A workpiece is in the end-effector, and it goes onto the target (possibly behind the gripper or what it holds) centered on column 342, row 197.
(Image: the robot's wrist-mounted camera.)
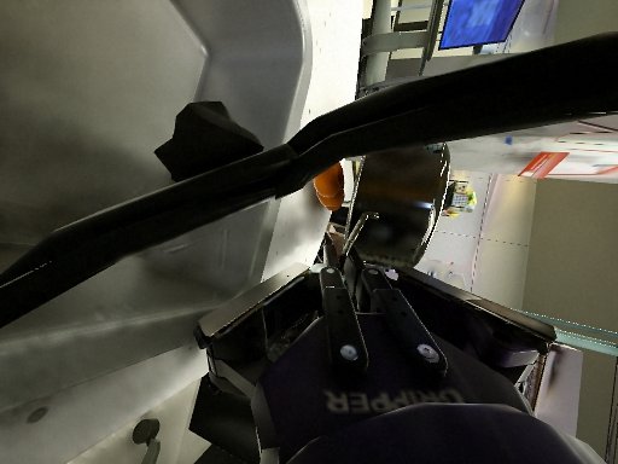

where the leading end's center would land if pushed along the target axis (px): x=342, y=195
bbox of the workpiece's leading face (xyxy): [342, 123, 376, 262]
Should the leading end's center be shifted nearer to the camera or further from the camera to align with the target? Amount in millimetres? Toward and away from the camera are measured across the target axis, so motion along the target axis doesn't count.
Hard to tell from this view: somewhere between 14 mm nearer and 12 mm further. A closer look or another angle would help.
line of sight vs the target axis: 79.0 degrees
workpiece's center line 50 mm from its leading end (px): x=414, y=207
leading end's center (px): x=360, y=197
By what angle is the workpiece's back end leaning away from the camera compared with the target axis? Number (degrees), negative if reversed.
1.1
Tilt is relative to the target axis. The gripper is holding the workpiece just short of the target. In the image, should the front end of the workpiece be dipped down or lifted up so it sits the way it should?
down
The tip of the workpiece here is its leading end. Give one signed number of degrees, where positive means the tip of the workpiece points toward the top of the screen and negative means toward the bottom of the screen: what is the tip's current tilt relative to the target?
3.2
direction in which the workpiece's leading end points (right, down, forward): [-0.93, -0.23, 0.28]
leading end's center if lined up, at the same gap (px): x=359, y=199
